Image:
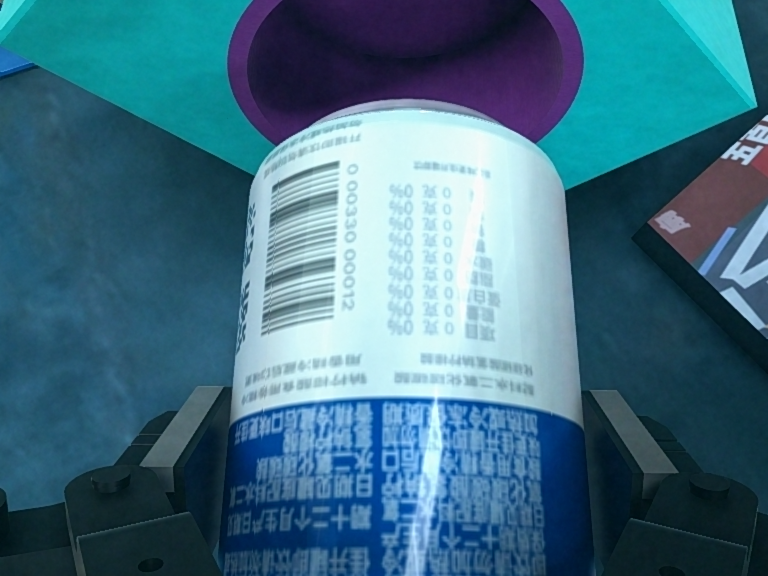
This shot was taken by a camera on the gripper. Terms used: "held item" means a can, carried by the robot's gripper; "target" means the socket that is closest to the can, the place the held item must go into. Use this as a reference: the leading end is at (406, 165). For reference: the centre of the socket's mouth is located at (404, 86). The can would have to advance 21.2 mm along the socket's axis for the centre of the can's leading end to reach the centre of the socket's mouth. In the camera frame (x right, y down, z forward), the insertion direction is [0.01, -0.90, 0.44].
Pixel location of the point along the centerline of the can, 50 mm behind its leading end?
(405, 397)

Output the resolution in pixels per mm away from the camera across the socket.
3.0

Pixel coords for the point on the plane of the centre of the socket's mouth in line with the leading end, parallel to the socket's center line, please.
(406, 86)

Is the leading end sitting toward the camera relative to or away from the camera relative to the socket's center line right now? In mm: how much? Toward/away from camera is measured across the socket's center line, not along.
away, 0.1 mm

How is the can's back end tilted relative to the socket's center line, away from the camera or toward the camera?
away
